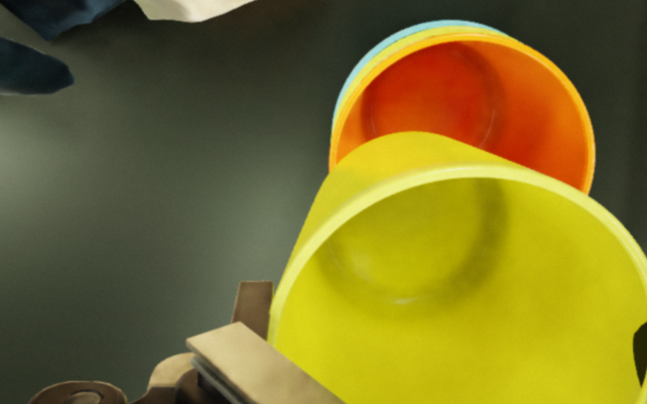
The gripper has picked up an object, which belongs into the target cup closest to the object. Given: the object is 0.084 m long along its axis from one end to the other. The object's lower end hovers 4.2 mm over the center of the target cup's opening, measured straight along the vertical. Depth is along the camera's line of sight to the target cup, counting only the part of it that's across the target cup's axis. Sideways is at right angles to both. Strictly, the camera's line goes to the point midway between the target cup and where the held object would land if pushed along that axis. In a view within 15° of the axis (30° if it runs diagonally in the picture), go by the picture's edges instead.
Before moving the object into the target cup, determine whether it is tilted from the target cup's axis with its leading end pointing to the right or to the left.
Left

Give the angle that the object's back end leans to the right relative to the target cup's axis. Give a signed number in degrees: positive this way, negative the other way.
3.7

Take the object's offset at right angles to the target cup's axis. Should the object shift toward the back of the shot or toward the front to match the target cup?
Toward the front

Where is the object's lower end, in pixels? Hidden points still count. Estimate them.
x=406, y=222

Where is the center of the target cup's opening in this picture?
x=460, y=166

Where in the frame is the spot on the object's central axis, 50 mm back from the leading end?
x=435, y=290

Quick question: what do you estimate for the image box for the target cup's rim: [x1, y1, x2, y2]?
[336, 39, 588, 281]

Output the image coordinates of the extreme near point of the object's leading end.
x=377, y=142

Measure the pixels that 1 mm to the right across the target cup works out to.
3.5

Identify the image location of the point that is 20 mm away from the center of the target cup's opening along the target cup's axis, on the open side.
x=471, y=186

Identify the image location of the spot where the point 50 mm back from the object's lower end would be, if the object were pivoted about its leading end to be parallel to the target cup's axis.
x=422, y=294

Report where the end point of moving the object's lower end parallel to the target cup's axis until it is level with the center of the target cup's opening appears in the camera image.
x=405, y=217
